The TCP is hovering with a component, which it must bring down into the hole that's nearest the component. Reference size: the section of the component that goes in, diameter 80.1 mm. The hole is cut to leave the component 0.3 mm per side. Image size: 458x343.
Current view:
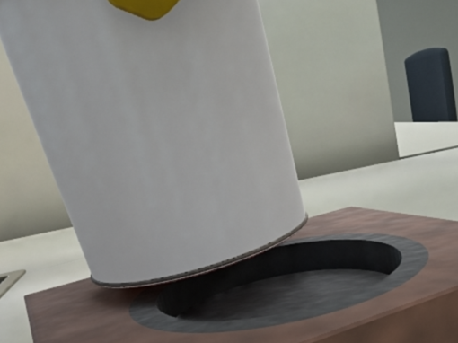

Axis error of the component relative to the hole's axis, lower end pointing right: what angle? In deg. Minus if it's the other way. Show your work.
Lower end at (202, 247)
50 mm back along its center line: (161, 111)
If it were straight, that would be at (172, 109)
The difference has a component of 10.4 px left
At about 2.93 px/mm, that's 10.4 / 2.93 = 3.5 mm
Its tail end leans asin(3.5 / 50) = 4° that way, so its lower end points right
Answer: 4
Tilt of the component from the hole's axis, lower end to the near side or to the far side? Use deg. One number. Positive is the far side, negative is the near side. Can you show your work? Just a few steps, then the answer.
If it were straight, the component would be seen about 79° from end-on
It's seen about 78° from end-on
Its tail end leans 79 - 78 = 1° to the near side, so its lower end points to the far side
Answer: 1
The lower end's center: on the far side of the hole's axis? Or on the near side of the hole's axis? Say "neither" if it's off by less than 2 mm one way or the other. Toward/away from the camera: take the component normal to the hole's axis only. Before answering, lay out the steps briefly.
Lower end at (202, 247), hole at (278, 273)
Gap along the axis ≈ 8.4 mm
Pushed straight in, it lands at (207, 269)
Its miss has a component of 19.0 px to the far side
Scale that way ≈ 0.71 px/mm
Offset = 19.0 / 0.71 = 26.8 mm
Answer: far side
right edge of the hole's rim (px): (396, 248)
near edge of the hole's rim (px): (295, 310)
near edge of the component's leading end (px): (202, 276)
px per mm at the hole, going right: 3.0
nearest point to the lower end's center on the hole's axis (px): (274, 249)
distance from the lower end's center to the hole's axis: 35.9 mm
